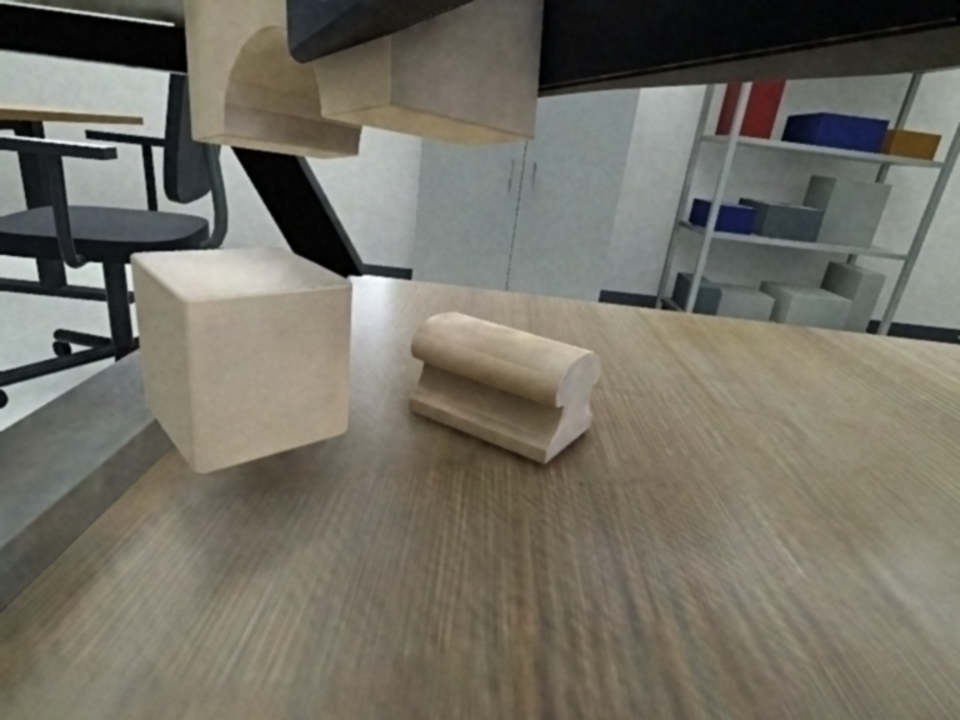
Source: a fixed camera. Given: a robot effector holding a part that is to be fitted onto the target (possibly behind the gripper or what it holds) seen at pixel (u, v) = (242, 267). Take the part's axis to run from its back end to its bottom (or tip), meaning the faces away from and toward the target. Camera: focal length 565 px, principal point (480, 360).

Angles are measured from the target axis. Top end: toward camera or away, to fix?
toward
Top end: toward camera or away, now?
away
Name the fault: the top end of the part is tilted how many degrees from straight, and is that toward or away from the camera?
9 degrees away from the camera
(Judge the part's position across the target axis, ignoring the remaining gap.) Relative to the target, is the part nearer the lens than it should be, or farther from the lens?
Farther
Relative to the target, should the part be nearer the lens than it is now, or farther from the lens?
Nearer
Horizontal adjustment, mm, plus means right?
-17.2 mm
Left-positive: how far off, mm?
-17.2 mm
